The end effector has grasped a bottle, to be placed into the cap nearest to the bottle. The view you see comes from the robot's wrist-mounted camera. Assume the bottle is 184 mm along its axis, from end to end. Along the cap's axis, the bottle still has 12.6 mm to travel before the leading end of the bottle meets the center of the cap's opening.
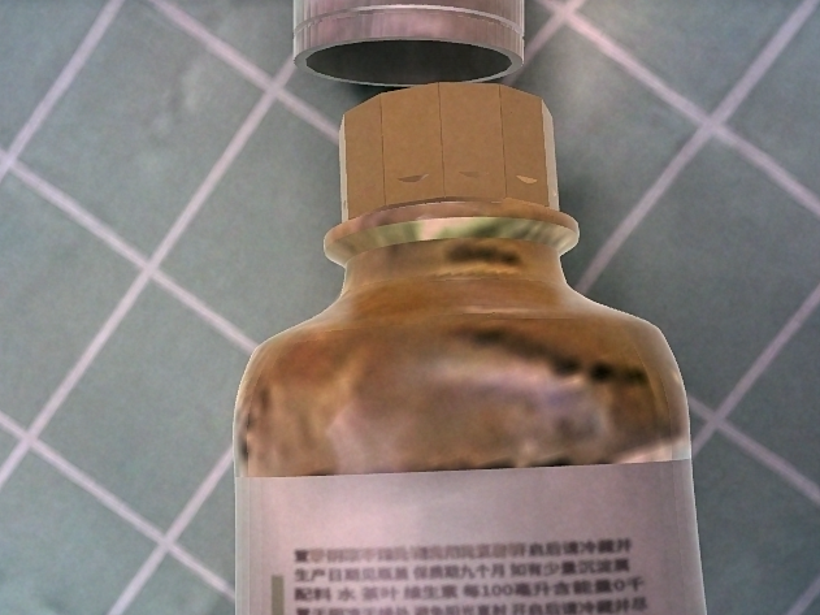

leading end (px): (444, 125)
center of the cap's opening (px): (408, 64)
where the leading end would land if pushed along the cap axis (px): (445, 48)
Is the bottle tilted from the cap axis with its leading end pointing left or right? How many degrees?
3 deg left
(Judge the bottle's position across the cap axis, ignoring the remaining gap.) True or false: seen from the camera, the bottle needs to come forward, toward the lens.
False
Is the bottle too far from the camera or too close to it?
Too close to the camera, by 12.4 mm.
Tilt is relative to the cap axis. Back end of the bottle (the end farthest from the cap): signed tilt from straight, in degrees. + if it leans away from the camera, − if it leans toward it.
-12°
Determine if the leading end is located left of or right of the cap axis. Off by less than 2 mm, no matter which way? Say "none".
right
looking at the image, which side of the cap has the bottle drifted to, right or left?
right
